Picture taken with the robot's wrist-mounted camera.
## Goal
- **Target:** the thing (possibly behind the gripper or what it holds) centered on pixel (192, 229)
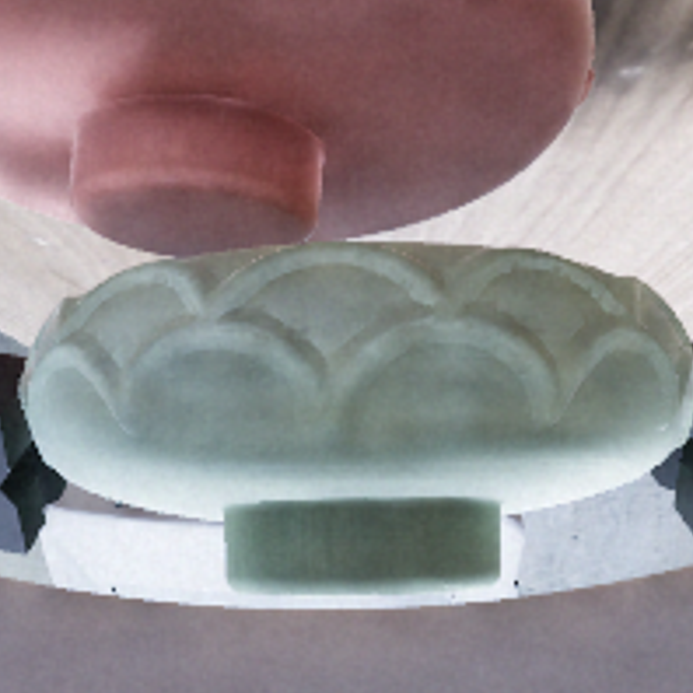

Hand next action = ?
Swing the grasped object's rear end 8° away from the viewer, pivoting on its leading end. Shift the grasped object 17.3 mm to the left and 7.7 mm toward the viewer. Then slide it straight on.

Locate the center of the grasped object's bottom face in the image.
[358, 351]

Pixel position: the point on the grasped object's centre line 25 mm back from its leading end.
[363, 579]

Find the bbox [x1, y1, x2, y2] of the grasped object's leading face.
[67, 224, 651, 414]

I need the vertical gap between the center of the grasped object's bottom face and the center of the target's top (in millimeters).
11.1 mm

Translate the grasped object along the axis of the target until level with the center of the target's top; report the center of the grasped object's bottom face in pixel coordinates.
[355, 255]

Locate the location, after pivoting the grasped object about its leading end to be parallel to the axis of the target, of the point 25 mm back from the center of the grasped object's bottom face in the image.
[365, 577]
